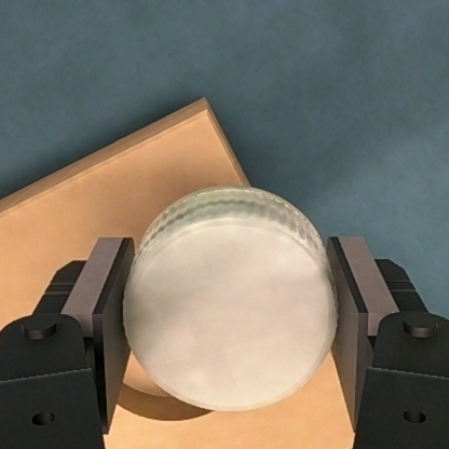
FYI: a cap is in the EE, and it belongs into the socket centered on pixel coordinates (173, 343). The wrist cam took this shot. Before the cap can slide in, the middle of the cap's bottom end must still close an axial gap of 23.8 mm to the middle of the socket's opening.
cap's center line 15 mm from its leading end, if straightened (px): (236, 310)
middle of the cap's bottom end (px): (231, 278)

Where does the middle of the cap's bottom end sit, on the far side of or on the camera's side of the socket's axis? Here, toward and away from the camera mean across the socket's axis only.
camera's side

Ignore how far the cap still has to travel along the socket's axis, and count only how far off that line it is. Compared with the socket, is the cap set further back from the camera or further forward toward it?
Further forward
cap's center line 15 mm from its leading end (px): (230, 310)
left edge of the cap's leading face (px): (134, 282)
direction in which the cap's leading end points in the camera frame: [0.00, -0.23, 0.97]

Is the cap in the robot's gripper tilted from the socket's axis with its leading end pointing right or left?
right

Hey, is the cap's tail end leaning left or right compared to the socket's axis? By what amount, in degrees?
left, 5°

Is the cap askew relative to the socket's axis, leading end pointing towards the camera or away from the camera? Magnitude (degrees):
away, 1°

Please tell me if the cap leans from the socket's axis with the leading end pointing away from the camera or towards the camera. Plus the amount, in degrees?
away, 1°
